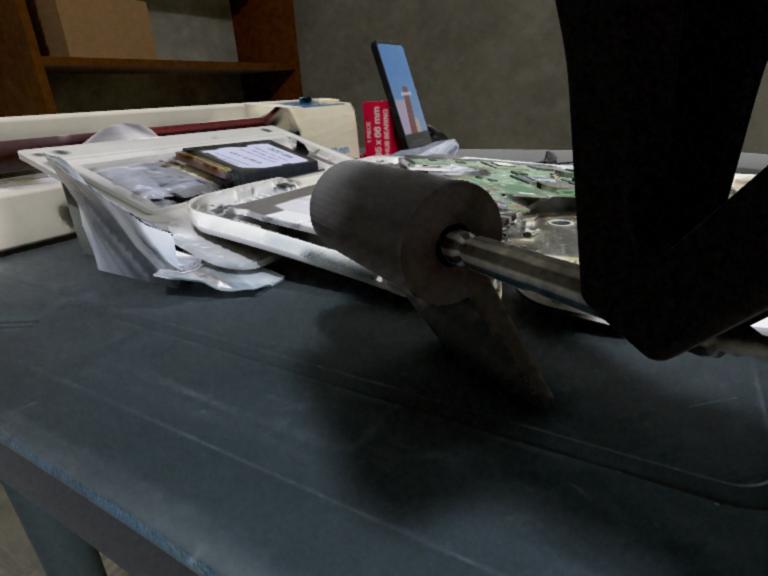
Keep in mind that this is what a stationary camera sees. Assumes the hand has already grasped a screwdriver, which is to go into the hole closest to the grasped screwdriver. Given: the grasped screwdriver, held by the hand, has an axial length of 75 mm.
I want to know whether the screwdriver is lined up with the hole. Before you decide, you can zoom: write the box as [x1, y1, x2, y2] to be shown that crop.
[430, 180, 580, 330]
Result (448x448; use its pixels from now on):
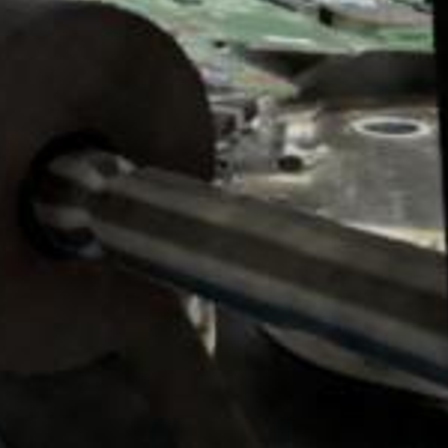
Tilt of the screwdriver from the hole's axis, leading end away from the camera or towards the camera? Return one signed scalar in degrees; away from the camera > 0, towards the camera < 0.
+5
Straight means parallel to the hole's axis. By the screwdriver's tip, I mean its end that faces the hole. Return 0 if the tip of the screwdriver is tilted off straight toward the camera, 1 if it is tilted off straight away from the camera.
1
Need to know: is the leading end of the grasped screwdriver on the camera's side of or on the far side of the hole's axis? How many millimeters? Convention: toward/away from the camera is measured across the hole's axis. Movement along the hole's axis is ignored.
1 mm to the camera's side
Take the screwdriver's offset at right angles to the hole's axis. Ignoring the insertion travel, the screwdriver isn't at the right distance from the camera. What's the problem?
It's too close to the camera.
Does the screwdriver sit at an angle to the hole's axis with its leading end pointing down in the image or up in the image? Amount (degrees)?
2° down
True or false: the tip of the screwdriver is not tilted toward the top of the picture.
True
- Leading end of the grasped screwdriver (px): (69, 195)
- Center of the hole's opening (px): (72, 196)
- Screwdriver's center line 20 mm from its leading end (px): (235, 250)
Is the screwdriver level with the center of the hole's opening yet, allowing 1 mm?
Yes
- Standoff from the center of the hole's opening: 0 mm
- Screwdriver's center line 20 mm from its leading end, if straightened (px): (251, 265)
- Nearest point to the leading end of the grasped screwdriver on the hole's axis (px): (76, 197)
